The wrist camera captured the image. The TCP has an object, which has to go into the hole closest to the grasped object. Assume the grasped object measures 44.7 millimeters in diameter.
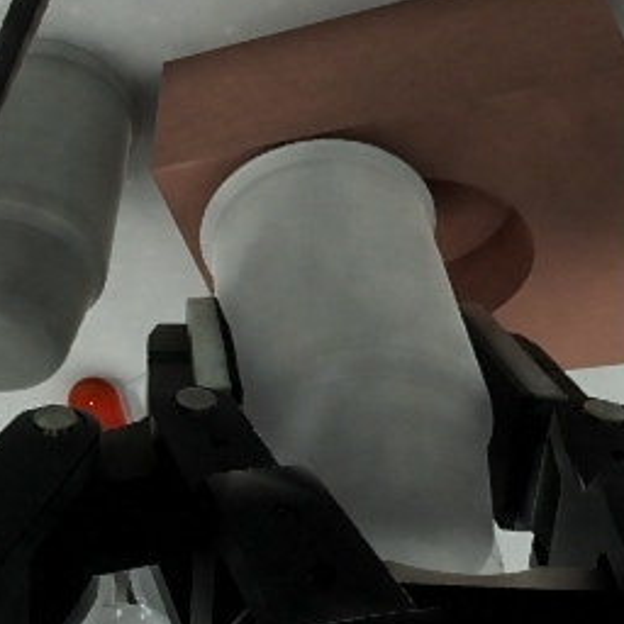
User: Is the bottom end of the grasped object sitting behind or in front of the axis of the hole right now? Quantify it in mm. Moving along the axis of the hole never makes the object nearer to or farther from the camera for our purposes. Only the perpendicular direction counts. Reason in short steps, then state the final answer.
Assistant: Leading end at (314, 228), hole at (405, 264)
Gap along the axis ≈ 3.8 mm
Pushed straight in, it lands at (313, 214)
Its miss has a component of 58.0 px toward the viewer
Scale that way ≈ 3.34 px/mm
Offset = 58.0 / 3.34 = 17.4 mm
Answer: 17.4 mm in front
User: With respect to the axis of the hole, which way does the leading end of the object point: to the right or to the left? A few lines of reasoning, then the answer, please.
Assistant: Leading end at (314, 228)
50 mm back along its center line: (358, 438)
If it were straight, that would be at (327, 458)
The difference has a component of 33.9 px to the right
At about 6.65 px/mm, that's 33.9 / 6.65 = 5.1 mm
Its tail end leans asin(5.1 / 50) = 6° that way, so its leading end points to the left
Answer: left
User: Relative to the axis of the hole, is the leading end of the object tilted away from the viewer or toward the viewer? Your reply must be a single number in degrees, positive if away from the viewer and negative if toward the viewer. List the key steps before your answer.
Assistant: If it were straight, the object would be seen about 47° from end-on
It's seen about 41° from end-on
Its tail end leans 47 - 41 = 6° toward the viewer, so its leading end points away from the viewer
Answer: +6
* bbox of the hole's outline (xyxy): [284, 178, 534, 336]
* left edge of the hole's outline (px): (285, 274)
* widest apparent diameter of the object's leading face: 230 px
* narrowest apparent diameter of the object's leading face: 170 px
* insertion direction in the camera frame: [0.12, -0.70, 0.70]
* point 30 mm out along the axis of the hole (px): (424, 387)
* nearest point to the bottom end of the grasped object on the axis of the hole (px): (407, 278)
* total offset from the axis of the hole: 24.2 mm
